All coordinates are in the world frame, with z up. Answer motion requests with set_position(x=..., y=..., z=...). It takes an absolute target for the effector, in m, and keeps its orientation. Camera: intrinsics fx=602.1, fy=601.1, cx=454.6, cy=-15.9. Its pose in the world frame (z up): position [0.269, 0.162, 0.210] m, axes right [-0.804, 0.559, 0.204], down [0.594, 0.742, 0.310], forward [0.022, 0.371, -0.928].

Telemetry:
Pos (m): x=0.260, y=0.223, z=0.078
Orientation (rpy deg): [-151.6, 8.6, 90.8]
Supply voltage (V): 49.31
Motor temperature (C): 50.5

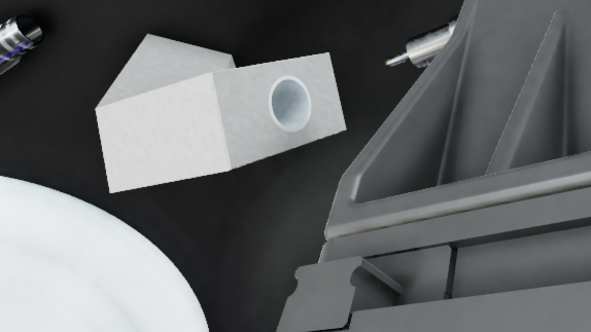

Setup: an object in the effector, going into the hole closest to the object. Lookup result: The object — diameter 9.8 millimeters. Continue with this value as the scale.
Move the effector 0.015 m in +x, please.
set_position(x=0.275, y=0.223, z=0.078)
